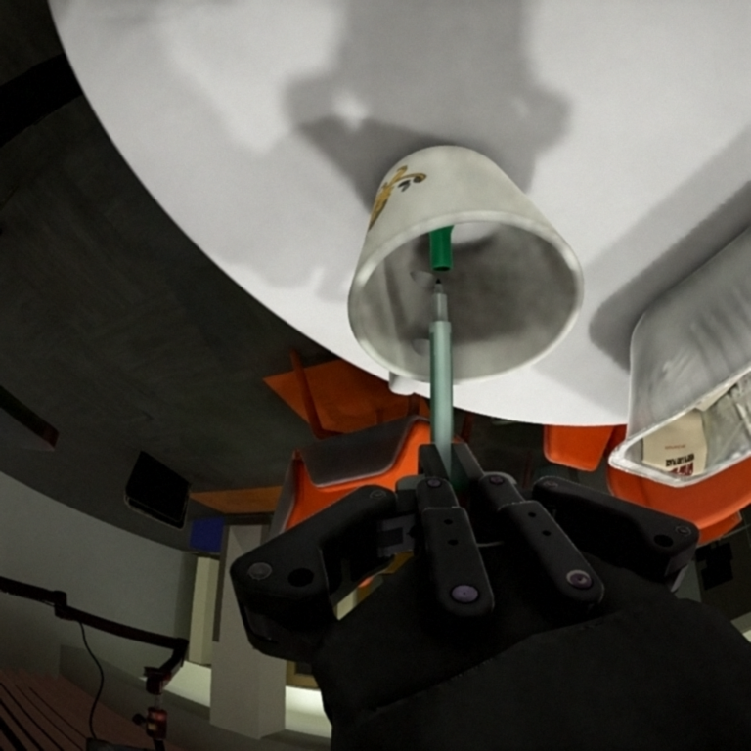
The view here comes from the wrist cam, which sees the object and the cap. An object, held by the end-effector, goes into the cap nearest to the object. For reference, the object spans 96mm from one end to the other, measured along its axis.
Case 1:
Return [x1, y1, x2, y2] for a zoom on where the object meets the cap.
[390, 240, 510, 360]
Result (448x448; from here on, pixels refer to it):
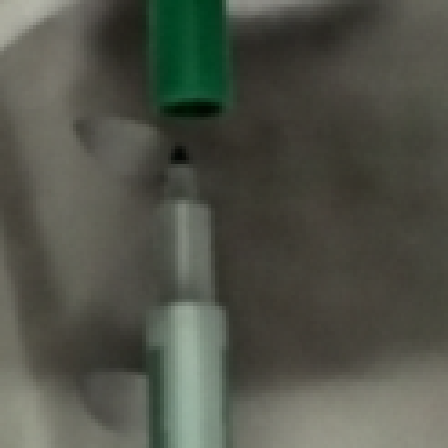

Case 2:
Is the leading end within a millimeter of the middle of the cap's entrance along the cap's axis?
no

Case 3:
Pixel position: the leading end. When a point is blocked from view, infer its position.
[178, 145]

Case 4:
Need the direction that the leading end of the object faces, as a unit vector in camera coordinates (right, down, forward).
[0.00, -1.00, 0.08]

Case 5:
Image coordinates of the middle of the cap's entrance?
[192, 108]

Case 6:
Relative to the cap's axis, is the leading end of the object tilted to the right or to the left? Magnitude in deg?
1 deg left

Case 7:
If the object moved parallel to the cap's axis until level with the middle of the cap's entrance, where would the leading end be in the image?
[177, 100]

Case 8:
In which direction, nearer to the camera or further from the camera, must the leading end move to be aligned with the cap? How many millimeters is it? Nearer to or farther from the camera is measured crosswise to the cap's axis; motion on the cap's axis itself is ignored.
3 mm further

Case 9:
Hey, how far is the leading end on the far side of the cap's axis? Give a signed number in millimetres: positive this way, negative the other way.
-3

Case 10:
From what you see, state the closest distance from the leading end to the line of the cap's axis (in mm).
4
